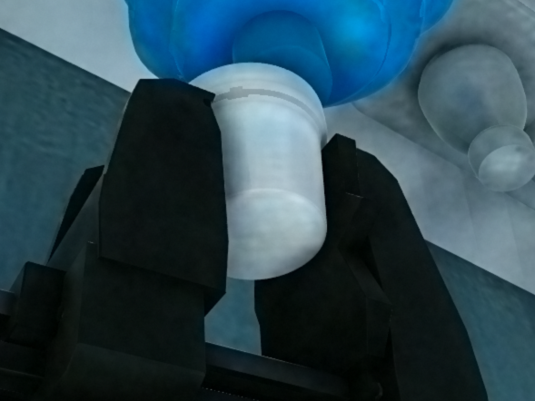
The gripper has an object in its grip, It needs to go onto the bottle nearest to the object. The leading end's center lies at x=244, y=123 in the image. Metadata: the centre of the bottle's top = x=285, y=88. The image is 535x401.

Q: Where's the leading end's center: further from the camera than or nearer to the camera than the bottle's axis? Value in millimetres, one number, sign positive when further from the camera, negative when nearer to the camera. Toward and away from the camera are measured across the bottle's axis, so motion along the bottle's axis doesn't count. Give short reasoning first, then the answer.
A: Leading end at x=244, y=123, bottle at x=285, y=88
Gap along the axis ≈ 4.8 mm
Pushed straight on, it lands at x=242, y=106
Its miss has a component of 11.3 px further from the camera
Scale that way ≈ 5.2 px/mm
Offset = 11.3 / 5.2 = 2.2 mm
=> 2.2

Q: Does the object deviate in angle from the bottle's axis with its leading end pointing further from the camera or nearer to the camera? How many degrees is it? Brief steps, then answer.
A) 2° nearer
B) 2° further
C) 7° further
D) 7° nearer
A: Leading end at x=244, y=123
20 mm back along its center line: x=256, y=217
If it were straight, that would be at x=253, y=205
The difference has a component of 13.5 px further from the camera
At about 5.44 px/mm, that's 13.5 / 5.44 = 2.5 mm
Its tail end leans asin(2.5 / 20) = 7° that way, so its leading end points nearer to the camera
=> D

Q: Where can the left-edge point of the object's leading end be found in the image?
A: x=166, y=135

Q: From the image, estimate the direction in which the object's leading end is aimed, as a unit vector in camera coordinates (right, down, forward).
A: [-0.08, -0.69, 0.72]
